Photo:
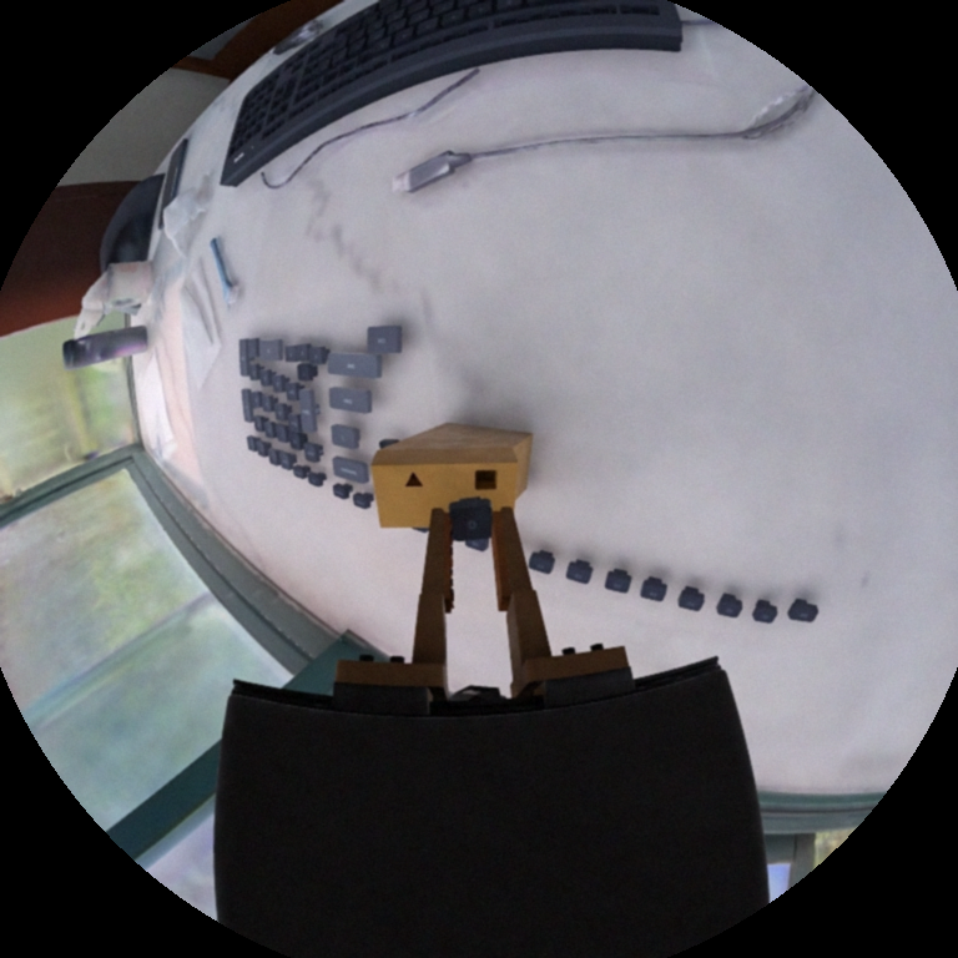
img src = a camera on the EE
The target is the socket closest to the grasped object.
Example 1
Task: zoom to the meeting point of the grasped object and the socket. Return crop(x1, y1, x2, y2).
crop(390, 450, 520, 580)
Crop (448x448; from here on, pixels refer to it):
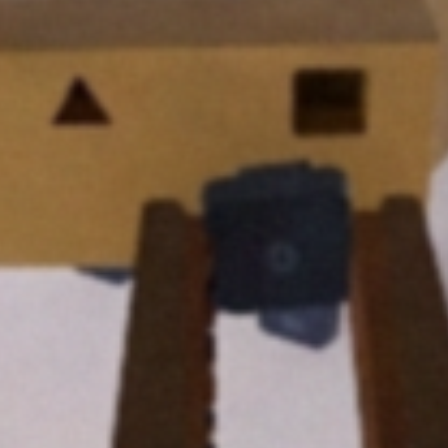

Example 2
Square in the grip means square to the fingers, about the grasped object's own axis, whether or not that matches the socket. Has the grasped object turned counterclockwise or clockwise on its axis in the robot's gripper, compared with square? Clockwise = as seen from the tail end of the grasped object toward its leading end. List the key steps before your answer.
Across its leading end, its midline runs from [239, 199] to [314, 190]
Square in the fingers, that would run from [239, 195] to [314, 194]
So it's rolled about 7° counterclockwise
So: counterclockwise

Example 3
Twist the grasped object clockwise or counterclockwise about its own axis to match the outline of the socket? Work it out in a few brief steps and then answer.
Across its leading end, its midline runs from [239, 199] to [314, 190]
Matched to the socket, that would run from [239, 195] to [314, 194]
So it's rolled about 6° counterclockwise
So: clockwise

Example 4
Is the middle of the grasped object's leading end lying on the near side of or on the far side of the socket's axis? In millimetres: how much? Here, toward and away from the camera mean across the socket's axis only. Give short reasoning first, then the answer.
Leading end at [276, 195], socket at [330, 103]
Gap along the axis ≈ 17.3 mm
Pushed straight in, it lands at [269, 119]
Its miss has a component of 8.0 px to the far side
Scale that way ≈ 6.91 px/mm
Offset = 8.0 / 6.91 = 1.2 mm
So: 1.2 mm to the far side

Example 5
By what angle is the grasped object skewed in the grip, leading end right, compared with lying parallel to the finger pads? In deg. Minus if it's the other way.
0
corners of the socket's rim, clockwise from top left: [292, 69], [369, 68], [366, 134], [291, 136]
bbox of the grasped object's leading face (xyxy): [234, 158, 317, 230]
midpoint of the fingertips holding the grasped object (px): [281, 242]
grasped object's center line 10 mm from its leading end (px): [281, 246]
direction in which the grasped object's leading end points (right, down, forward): [-0.07, -0.49, 0.87]
